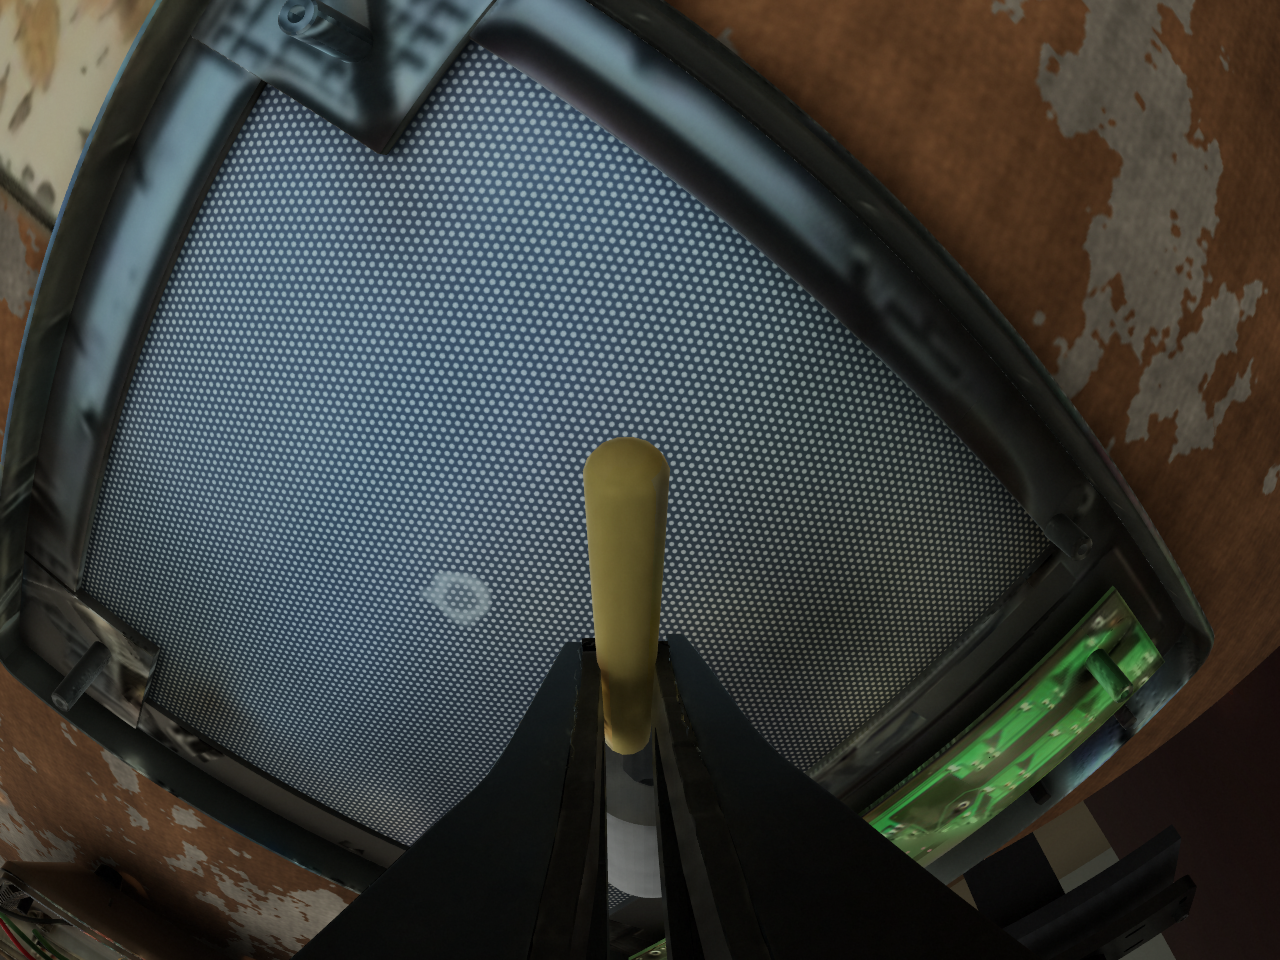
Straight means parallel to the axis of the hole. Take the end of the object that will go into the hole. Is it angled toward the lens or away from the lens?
Away from the lens
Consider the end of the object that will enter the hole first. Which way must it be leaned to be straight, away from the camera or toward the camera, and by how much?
Toward the camera, 8°
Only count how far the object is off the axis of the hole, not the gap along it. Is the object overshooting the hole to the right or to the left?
left
